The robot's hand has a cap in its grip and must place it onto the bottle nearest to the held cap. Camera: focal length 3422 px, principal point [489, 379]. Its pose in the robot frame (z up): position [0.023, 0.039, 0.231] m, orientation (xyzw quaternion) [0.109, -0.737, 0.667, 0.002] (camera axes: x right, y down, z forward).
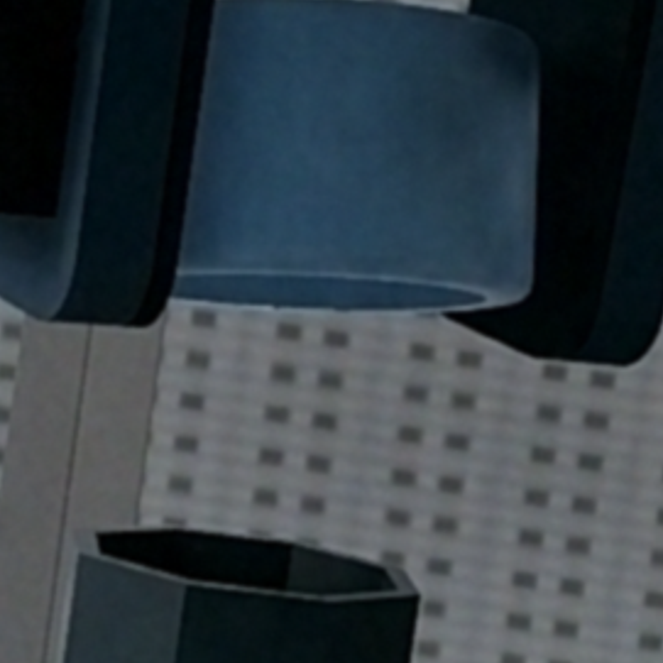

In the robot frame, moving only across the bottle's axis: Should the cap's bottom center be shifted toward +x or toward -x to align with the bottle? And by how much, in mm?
+x, 2.0 mm

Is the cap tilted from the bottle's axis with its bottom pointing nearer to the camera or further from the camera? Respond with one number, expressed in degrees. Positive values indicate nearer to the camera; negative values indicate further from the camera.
11

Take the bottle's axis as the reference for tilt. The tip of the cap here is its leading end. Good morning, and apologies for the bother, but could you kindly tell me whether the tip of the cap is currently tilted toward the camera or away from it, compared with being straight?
Toward

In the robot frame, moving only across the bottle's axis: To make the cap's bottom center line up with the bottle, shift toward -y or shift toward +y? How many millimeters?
-y, 2.9 mm

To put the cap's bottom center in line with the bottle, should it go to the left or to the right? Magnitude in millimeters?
Left, 1.4 mm

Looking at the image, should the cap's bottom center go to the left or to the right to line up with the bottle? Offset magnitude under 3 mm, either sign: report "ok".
ok

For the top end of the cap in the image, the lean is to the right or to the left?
left

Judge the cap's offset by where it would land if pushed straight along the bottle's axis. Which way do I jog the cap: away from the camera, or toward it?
away

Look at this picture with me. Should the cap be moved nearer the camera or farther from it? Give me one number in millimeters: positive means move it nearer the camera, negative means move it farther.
-3.2 mm

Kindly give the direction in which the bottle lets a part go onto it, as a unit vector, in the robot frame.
[0.00, 0.00, -1.00]

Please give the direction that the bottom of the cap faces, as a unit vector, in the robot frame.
[-0.14, 0.16, -0.98]

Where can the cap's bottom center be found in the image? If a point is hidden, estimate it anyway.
[305, 292]

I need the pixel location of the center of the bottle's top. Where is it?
[245, 560]

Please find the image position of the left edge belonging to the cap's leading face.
[77, 283]

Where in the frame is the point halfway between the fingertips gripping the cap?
[317, 216]

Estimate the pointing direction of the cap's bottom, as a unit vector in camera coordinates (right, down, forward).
[-0.03, 1.00, -0.07]

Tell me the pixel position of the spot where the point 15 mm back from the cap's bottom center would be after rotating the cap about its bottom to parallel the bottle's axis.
[338, 64]

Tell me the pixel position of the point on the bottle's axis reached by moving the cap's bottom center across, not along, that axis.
[285, 285]

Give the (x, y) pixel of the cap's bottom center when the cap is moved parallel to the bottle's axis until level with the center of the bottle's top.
[265, 571]
